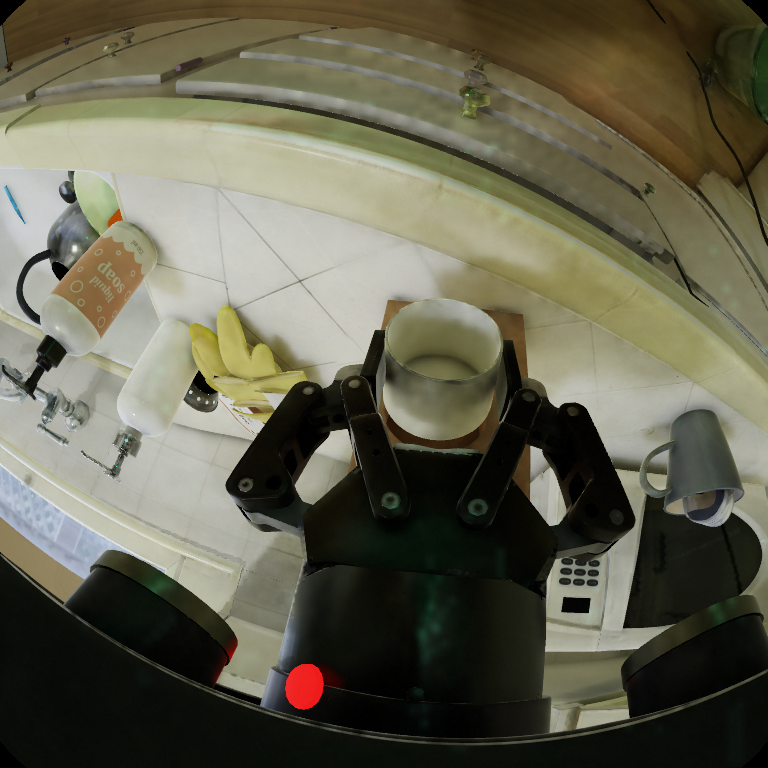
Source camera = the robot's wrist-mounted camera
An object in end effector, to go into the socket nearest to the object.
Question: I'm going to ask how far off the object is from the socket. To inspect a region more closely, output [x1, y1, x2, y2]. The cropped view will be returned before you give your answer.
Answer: [310, 270, 570, 530]
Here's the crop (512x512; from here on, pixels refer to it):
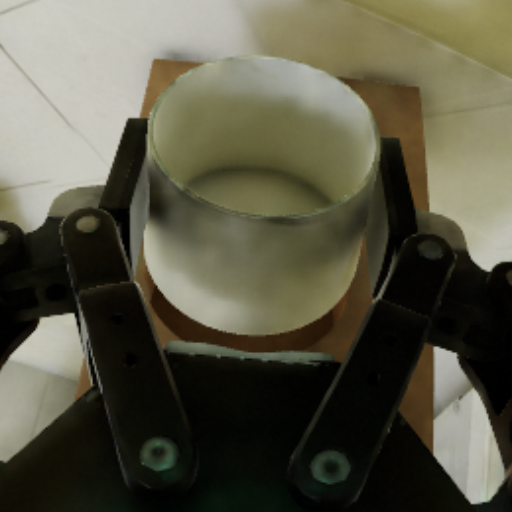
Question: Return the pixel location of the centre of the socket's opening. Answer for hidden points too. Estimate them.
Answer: [247, 272]
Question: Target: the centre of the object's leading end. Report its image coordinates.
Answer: [250, 247]
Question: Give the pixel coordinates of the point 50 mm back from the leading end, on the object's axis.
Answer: [261, 140]
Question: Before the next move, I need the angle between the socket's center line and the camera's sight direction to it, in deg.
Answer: 29 degrees
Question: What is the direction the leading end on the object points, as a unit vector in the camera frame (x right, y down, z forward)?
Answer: [0.07, 0.52, 0.85]
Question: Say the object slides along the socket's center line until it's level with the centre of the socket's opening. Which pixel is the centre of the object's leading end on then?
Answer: [245, 287]
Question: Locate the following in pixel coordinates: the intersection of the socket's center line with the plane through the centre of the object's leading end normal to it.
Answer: [252, 231]
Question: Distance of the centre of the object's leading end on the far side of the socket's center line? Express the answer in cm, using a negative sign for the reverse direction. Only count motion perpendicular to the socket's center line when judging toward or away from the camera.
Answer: -0.56
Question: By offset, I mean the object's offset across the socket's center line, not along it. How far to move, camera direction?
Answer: 5.6 mm away from the camera.
